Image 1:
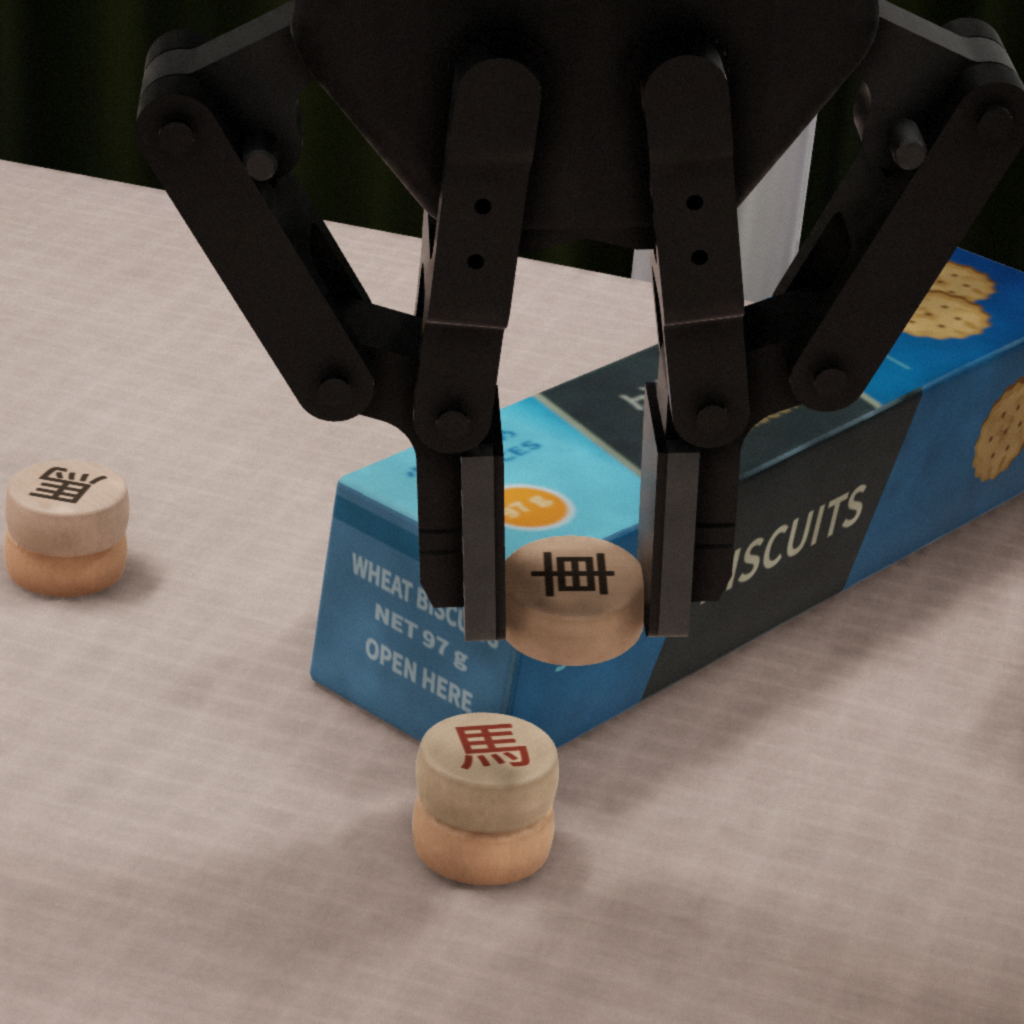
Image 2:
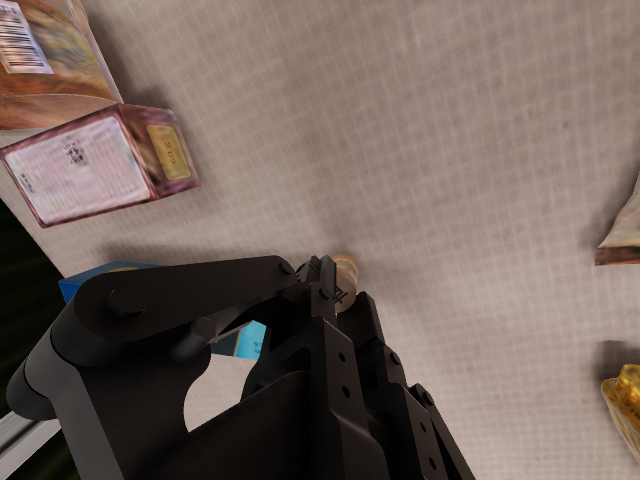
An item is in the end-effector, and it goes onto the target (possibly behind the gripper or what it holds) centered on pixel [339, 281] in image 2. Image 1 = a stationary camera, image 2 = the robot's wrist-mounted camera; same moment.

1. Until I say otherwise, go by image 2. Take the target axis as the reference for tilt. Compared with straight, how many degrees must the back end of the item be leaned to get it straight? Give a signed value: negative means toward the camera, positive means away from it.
+3°
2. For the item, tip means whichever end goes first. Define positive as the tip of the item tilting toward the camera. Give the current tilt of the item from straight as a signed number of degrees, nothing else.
-3
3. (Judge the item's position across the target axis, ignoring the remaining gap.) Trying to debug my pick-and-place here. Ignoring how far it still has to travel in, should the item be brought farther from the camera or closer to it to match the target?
Farther
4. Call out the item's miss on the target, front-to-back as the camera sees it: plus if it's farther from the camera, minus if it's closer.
-14.8 mm
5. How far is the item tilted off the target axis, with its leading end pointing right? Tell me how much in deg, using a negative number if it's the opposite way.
-6
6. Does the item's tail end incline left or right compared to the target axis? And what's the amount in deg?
6° right
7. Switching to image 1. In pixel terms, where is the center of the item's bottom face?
(571, 625)
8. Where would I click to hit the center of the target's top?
(489, 746)
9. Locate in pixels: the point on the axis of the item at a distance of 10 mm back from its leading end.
(572, 576)
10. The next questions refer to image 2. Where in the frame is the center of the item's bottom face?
(333, 285)
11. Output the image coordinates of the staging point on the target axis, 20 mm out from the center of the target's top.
(336, 297)
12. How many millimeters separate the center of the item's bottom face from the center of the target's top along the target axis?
31.0 mm
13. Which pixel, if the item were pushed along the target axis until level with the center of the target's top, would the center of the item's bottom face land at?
(339, 262)
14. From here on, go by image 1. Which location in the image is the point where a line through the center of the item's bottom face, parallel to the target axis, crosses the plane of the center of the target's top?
(556, 780)
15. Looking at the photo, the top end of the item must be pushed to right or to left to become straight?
right
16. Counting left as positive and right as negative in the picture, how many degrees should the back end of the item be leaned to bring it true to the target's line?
-3°
